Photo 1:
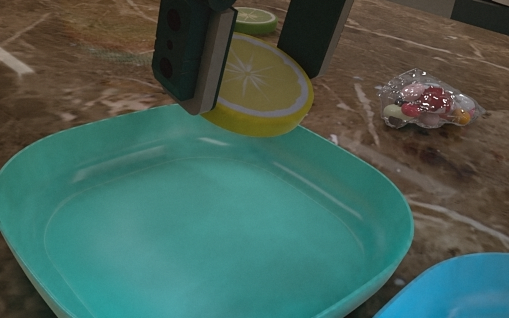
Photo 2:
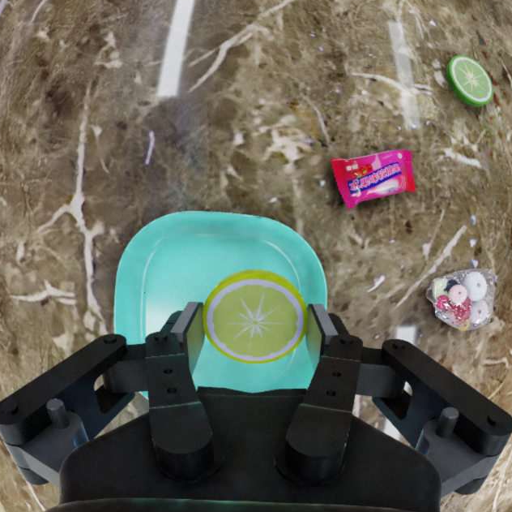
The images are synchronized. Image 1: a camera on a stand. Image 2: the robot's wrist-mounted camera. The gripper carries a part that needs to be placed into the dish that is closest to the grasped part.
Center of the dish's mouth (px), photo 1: (207, 188)
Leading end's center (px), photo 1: (241, 90)
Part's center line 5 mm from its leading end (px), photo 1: (245, 80)
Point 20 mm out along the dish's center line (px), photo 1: (210, 139)
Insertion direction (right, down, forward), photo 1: [-0.10, 0.86, 0.50]
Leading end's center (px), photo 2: (255, 314)
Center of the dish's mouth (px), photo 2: (215, 323)
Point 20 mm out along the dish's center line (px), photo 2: (210, 331)
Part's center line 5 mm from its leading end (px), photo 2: (255, 319)
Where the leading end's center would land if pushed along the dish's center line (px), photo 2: (255, 305)
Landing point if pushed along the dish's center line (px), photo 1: (235, 155)

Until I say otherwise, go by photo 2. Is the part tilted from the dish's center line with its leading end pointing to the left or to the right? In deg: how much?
0.5° right

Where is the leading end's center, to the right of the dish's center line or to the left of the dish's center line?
Right

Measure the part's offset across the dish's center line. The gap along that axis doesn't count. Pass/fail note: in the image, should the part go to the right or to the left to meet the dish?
To the left

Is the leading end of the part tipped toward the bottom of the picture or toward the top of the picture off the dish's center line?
Up

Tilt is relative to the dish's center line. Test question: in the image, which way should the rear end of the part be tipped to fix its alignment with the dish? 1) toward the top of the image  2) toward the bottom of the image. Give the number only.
1

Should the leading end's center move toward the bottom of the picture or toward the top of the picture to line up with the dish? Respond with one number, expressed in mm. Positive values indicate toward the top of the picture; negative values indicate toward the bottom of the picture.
-11.2

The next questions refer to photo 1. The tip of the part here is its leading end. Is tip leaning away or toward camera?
away

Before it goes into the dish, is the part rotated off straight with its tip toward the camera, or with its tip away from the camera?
It's rotated with its tip away from the camera.
